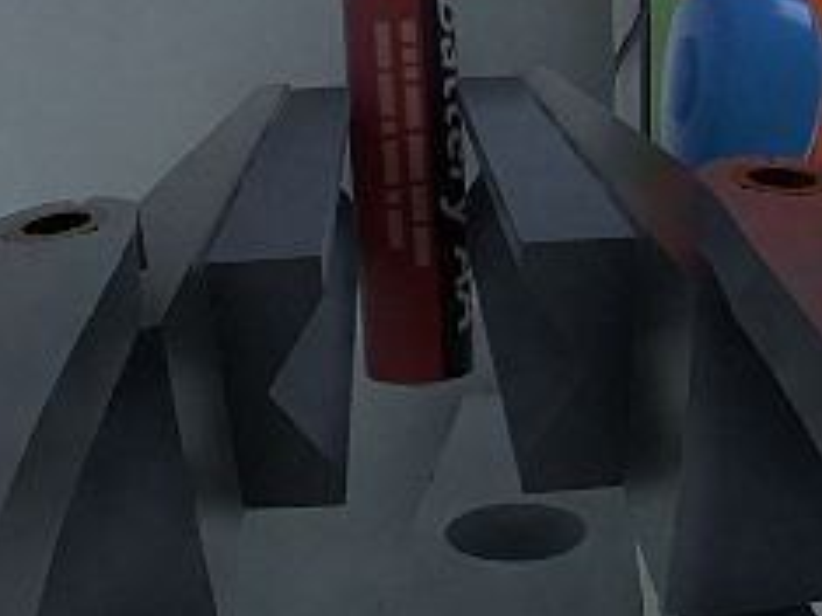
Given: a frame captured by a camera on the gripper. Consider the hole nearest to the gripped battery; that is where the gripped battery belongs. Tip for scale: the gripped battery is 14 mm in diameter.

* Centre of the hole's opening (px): (516, 530)
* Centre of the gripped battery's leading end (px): (420, 383)
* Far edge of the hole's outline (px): (512, 502)
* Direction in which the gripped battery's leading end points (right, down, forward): [0.06, 0.99, 0.10]
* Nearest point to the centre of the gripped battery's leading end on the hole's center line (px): (513, 379)
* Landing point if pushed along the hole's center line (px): (428, 534)
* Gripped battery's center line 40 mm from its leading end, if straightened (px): (402, 61)
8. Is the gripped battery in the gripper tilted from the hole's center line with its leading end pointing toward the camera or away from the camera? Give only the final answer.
Toward
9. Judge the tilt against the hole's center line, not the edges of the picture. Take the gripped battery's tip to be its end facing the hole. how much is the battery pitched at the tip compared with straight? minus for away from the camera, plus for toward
+4°
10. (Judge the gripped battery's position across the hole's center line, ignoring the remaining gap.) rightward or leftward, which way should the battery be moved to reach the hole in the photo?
rightward
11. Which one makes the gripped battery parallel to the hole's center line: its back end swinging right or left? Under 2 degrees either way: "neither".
neither
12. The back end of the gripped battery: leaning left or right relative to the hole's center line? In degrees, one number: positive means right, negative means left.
0
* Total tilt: 4 degrees
